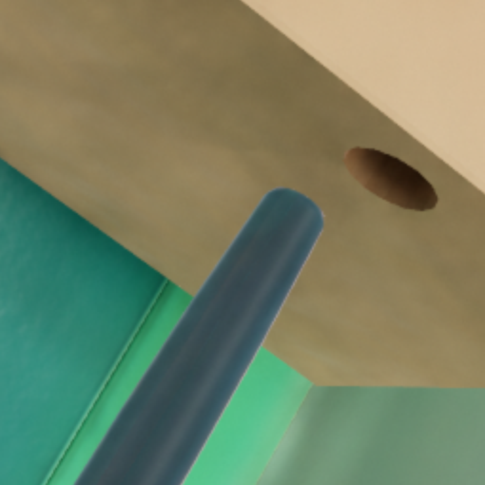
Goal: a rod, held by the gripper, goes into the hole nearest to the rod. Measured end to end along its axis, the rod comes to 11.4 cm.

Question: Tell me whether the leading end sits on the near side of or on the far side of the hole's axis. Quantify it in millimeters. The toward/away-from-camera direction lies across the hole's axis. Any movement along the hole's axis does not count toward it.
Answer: 4 mm to the near side
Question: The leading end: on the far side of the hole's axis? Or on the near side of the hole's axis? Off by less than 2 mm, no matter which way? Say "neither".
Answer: Near side
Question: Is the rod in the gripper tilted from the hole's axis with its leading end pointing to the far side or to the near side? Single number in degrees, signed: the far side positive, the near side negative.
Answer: 0
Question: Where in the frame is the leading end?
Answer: (301, 200)
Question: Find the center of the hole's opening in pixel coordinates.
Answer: (389, 179)
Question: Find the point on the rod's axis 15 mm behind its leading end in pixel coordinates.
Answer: (202, 363)
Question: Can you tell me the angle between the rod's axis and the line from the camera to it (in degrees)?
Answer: 69
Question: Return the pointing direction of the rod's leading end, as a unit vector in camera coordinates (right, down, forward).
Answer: [0.52, -0.83, 0.20]
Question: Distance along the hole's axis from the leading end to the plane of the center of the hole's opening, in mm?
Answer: 7 mm
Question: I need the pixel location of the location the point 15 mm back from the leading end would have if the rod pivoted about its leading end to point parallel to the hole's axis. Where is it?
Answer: (201, 362)
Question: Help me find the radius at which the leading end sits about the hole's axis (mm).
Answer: 7
